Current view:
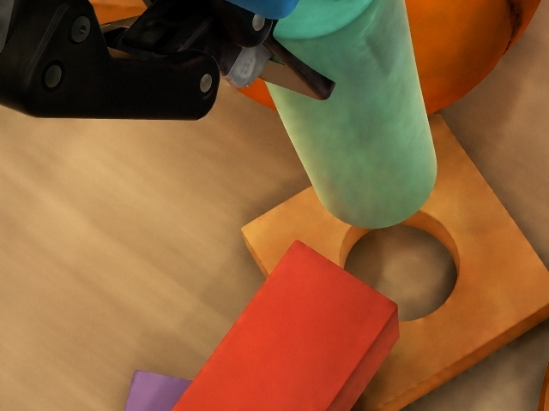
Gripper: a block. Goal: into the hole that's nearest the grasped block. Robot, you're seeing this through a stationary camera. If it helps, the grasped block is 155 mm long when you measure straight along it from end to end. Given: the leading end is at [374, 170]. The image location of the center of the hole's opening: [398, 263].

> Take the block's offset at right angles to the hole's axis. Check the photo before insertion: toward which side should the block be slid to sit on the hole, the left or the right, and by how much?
The right, 4.9 mm
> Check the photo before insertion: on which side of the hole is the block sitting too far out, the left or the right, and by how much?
The left, 4.9 mm
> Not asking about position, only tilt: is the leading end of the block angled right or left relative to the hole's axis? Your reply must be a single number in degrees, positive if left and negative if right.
-4
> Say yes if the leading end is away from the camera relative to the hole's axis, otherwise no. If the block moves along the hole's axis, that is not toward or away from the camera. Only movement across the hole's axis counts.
yes
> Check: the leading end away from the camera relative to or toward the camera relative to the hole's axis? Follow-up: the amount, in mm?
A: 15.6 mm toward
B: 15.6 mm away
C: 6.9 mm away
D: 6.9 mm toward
B
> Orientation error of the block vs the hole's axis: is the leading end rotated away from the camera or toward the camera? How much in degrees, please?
1° away
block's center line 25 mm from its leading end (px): [366, 143]
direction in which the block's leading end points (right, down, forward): [0.15, 0.28, 0.95]
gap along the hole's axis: 48.4 mm
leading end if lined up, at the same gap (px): [395, 218]
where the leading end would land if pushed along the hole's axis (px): [379, 218]
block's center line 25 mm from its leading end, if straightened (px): [371, 141]
